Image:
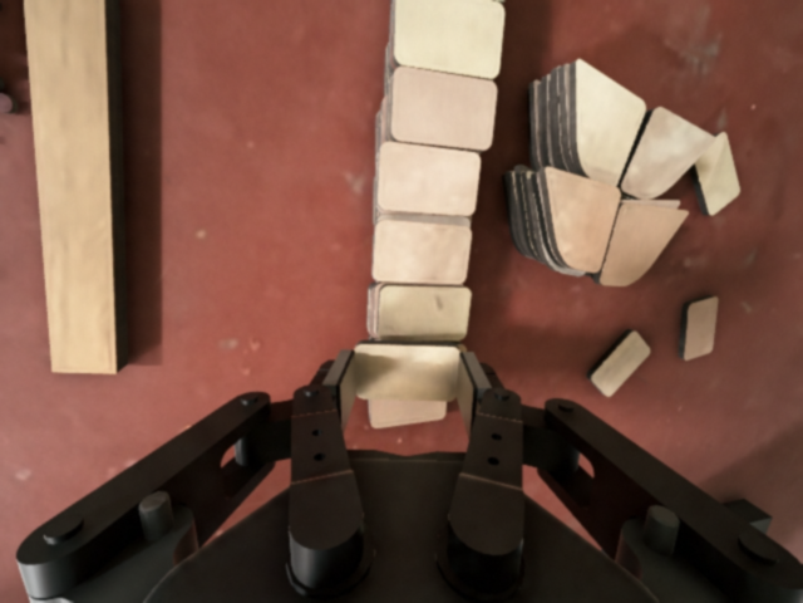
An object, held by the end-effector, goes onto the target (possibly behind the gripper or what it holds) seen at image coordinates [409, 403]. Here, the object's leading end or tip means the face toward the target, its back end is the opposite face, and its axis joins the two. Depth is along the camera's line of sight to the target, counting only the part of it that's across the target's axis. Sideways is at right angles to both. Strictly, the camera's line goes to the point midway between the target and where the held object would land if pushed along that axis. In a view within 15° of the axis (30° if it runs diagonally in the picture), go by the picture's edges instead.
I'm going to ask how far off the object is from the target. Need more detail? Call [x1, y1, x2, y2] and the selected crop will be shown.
[210, 260, 480, 530]
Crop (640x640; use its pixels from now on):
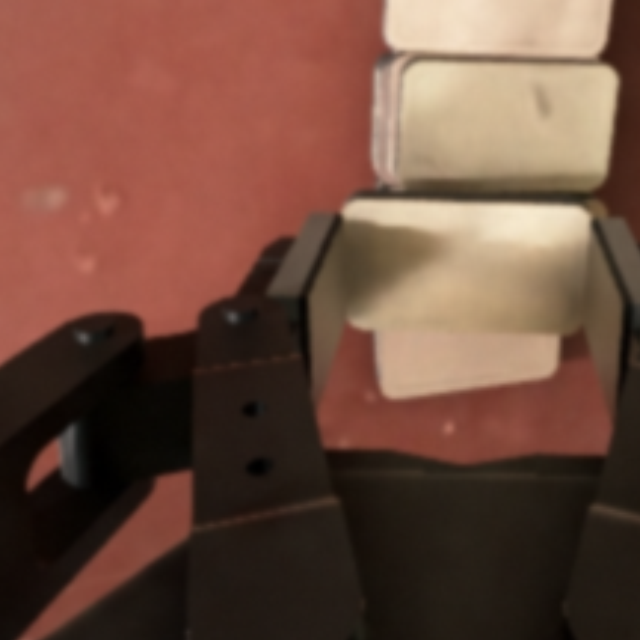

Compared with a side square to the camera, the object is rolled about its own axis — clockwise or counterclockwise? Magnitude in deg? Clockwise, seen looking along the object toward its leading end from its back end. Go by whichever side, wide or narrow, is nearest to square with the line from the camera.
1° clockwise

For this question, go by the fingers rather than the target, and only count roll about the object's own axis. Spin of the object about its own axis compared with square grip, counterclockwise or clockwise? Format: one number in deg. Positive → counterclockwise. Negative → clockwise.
-1

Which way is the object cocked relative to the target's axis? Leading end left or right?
right

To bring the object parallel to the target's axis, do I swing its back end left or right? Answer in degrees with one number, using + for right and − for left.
16

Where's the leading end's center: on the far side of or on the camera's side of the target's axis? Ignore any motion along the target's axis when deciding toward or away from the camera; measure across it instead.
camera's side

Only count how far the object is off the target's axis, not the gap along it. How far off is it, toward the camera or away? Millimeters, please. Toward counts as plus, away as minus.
+42 mm
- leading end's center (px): [465, 256]
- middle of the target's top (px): [473, 339]
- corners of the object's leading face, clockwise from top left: [344, 188], [591, 194], [580, 322], [347, 315]
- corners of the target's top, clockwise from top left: [379, 298], [563, 278], [558, 377], [380, 402]
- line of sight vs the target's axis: 35°
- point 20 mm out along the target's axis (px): [496, 385]
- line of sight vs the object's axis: 30°
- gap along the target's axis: 34 mm
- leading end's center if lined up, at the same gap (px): [515, 425]
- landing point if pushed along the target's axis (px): [428, 194]
